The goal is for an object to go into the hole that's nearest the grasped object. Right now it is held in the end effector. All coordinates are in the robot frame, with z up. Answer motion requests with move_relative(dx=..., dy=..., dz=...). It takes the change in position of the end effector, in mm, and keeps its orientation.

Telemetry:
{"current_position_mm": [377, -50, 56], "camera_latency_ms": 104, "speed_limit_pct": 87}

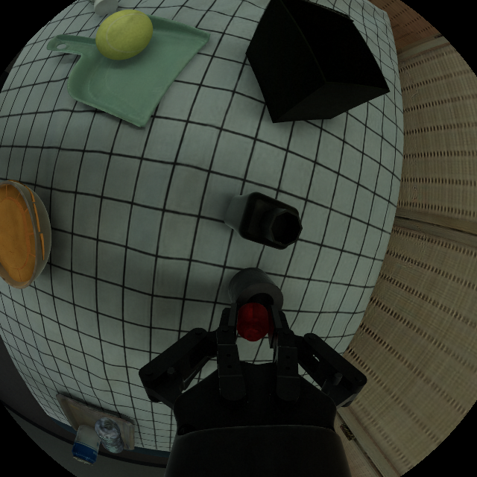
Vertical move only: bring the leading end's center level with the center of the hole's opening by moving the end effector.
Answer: move_relative(dx=0, dy=0, dz=-10)
